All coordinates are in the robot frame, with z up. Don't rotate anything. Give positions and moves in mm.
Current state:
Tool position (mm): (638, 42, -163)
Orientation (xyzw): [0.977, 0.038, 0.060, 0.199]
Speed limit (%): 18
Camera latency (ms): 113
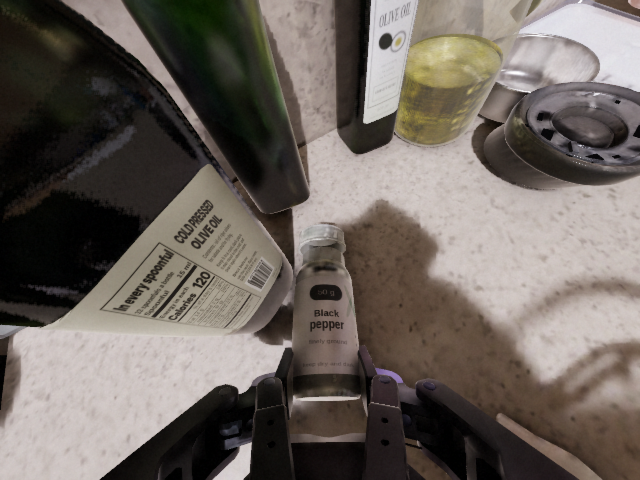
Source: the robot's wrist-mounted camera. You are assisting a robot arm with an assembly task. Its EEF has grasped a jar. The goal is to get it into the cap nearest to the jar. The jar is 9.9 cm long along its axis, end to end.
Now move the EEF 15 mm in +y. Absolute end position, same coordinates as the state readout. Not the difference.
(638, 57, -163)
